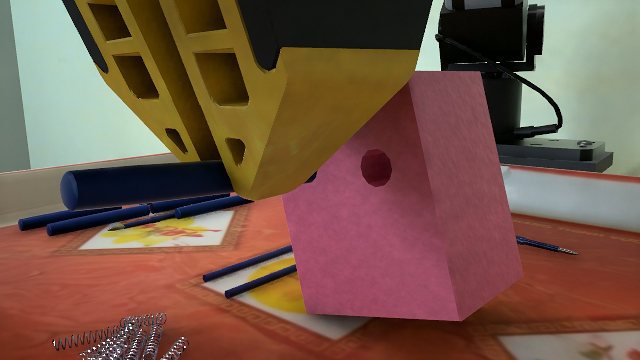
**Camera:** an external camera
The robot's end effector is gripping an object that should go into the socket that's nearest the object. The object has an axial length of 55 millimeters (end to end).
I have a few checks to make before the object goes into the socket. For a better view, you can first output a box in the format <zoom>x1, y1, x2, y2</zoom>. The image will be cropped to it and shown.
<zoom>270, 90, 410, 230</zoom>
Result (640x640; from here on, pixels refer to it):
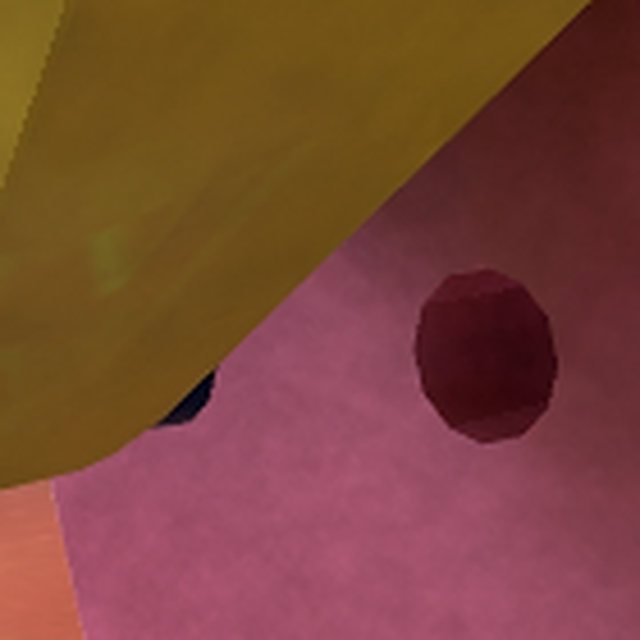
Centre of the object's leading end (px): (174, 359)
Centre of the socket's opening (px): (483, 356)
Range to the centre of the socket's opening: 13.8 cm
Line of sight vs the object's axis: 44 deg
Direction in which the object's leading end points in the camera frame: [0.68, -0.08, 0.73]
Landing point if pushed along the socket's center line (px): (458, 306)
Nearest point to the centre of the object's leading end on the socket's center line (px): (202, 417)

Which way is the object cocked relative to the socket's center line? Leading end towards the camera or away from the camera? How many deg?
Away, 1 deg

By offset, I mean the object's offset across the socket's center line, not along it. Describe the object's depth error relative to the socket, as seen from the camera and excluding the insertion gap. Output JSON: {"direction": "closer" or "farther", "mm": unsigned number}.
{"direction": "farther", "mm": 1}
